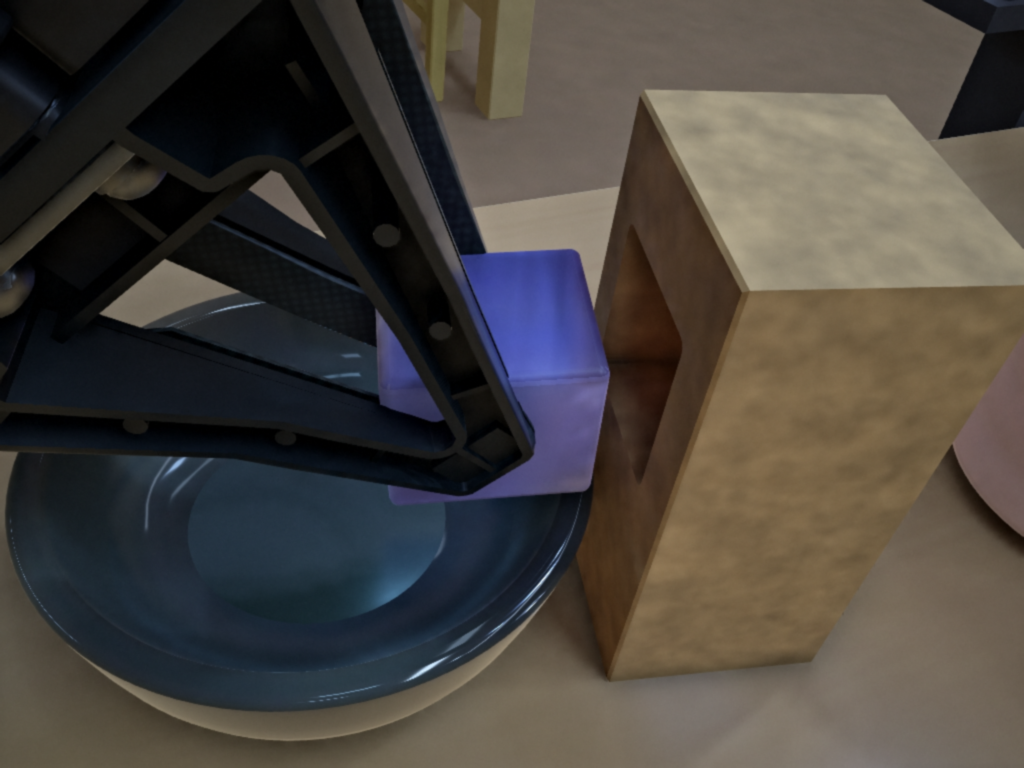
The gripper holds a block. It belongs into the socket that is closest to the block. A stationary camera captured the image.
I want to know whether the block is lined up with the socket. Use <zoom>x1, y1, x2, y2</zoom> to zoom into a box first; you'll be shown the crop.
<zoom>330, 60, 810, 540</zoom>
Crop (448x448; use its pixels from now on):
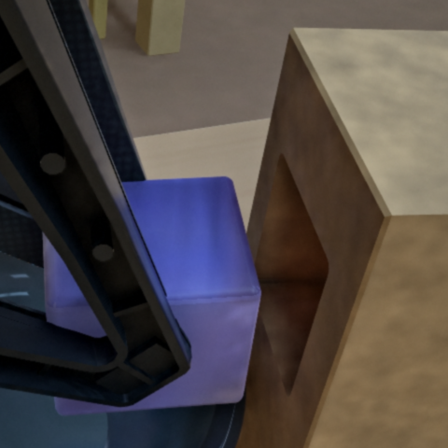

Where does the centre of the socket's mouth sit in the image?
[284, 275]

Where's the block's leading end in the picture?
[238, 290]

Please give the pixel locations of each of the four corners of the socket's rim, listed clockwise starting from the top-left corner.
[281, 148], [330, 266], [288, 400], [250, 282]

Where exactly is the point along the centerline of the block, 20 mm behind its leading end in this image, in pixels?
[119, 297]

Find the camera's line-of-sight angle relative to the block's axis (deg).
79.1

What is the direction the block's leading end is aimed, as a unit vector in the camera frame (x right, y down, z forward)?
[0.99, -0.06, 0.11]

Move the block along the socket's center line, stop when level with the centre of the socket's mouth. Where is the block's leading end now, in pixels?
[275, 288]

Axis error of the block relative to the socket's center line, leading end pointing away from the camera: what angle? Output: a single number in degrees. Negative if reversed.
-4.3

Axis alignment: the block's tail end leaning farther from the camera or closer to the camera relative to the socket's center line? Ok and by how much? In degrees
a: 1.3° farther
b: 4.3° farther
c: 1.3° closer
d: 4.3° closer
b

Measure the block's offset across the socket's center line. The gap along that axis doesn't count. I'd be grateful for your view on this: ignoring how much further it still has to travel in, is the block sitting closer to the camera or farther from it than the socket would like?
farther

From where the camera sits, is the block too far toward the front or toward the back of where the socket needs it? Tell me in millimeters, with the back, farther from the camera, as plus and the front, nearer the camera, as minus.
+5.3 mm

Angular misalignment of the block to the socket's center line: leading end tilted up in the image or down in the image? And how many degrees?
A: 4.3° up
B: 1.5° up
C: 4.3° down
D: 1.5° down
B

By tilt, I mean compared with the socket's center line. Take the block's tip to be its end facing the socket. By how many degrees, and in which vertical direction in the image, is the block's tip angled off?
1.5° up

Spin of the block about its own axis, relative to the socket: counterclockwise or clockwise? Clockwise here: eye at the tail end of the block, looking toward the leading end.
Clockwise

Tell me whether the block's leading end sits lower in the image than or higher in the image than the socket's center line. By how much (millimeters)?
2.2 mm lower

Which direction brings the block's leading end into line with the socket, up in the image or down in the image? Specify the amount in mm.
2.2 mm up

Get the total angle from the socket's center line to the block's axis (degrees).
4.5
